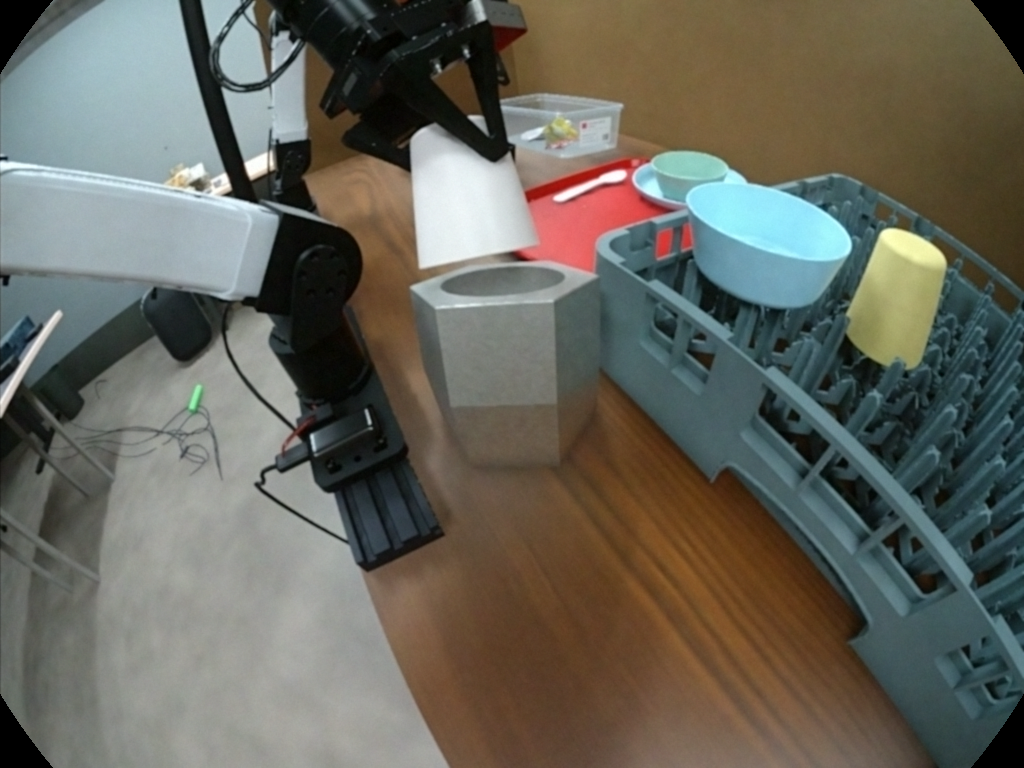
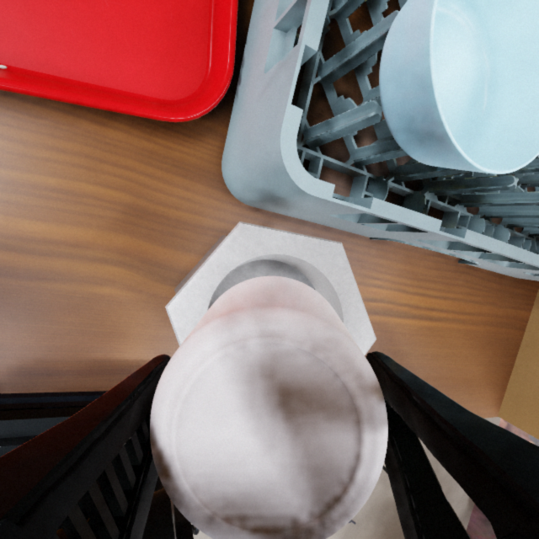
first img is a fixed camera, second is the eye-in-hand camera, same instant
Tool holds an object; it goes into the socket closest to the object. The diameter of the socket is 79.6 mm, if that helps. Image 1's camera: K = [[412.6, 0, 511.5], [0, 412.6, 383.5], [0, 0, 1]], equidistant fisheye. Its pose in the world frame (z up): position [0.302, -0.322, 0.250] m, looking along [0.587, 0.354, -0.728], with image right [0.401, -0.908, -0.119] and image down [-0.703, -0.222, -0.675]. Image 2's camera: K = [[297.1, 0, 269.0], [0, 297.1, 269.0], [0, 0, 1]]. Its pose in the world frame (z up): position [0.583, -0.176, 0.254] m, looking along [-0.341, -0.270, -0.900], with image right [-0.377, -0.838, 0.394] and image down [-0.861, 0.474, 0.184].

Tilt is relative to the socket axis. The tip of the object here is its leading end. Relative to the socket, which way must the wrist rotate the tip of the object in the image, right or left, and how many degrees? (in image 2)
Left, 10.7 degrees

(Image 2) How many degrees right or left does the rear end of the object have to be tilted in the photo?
10.7° right.

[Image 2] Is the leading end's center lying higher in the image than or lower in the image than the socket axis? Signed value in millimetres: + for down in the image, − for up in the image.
11.3

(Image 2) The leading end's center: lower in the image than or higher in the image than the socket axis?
Lower

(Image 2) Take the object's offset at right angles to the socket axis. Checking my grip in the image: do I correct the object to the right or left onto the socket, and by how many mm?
Right, 6.3 mm

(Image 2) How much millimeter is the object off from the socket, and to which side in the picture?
6.3 mm to the left
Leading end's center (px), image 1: (479, 256)
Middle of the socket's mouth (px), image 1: (502, 279)
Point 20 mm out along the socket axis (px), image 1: (499, 248)
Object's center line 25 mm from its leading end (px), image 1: (472, 218)
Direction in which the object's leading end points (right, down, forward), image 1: [0.18, 0.93, 0.32]
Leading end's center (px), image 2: (271, 350)
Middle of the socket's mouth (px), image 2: (277, 324)
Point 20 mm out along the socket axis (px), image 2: (285, 329)
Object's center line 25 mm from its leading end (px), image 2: (270, 364)
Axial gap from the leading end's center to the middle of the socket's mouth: 16.0 mm
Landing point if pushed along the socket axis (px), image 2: (266, 344)
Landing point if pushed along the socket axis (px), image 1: (482, 281)
